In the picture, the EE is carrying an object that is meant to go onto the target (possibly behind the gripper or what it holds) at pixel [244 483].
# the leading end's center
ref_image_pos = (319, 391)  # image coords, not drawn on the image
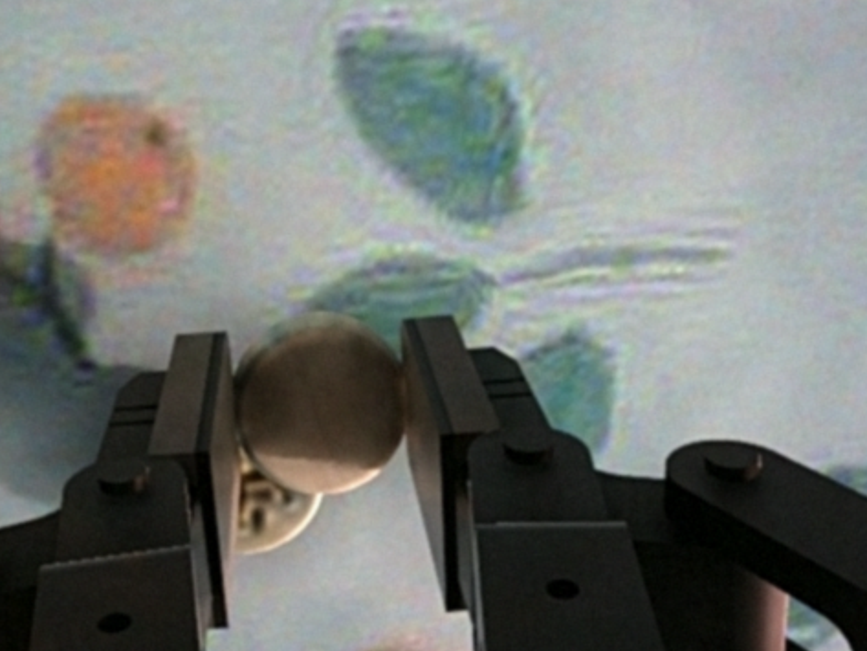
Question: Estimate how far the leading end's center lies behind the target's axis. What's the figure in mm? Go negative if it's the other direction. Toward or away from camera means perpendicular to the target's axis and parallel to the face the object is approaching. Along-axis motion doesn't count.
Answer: -14

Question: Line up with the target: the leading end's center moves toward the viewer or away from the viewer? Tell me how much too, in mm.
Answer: 14 mm away

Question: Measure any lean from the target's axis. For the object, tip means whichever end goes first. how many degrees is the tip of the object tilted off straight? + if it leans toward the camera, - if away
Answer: -5°

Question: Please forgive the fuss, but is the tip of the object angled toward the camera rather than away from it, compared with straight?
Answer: No

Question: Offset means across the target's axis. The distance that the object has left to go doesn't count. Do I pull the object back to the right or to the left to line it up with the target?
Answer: left

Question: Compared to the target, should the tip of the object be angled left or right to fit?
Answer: Left.

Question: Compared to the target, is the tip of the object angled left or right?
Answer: Right.

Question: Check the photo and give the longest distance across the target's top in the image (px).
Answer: 163

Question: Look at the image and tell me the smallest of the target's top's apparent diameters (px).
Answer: 147

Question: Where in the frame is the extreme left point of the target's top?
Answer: (163, 496)

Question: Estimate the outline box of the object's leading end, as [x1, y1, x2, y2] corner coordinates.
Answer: [234, 309, 402, 471]

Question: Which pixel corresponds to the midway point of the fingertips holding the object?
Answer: (320, 411)

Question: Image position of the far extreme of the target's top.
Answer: (255, 556)

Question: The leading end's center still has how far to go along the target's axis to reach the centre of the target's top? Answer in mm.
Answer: 3 mm

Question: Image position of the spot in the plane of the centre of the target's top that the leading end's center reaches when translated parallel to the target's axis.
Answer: (317, 384)
